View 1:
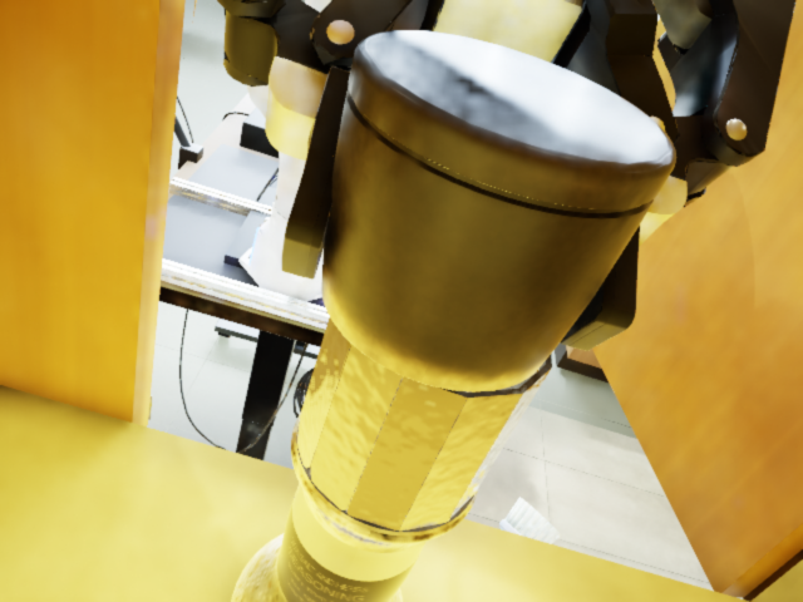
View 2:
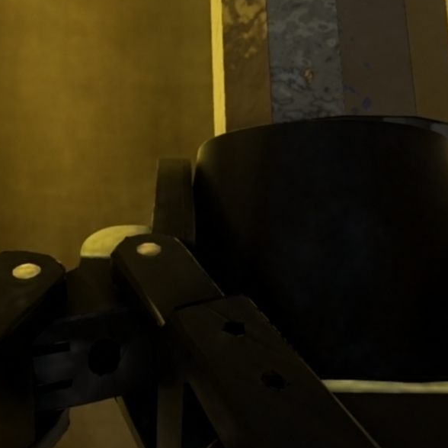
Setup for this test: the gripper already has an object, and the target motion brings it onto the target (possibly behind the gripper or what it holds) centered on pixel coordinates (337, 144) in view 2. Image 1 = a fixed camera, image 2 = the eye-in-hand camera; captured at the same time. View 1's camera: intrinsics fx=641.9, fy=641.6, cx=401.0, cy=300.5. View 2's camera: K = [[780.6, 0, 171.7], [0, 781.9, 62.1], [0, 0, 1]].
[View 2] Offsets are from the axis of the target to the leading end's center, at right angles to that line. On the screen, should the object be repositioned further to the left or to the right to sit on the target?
It should be repositioned further to the right.

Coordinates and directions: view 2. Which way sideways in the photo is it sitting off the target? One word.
left
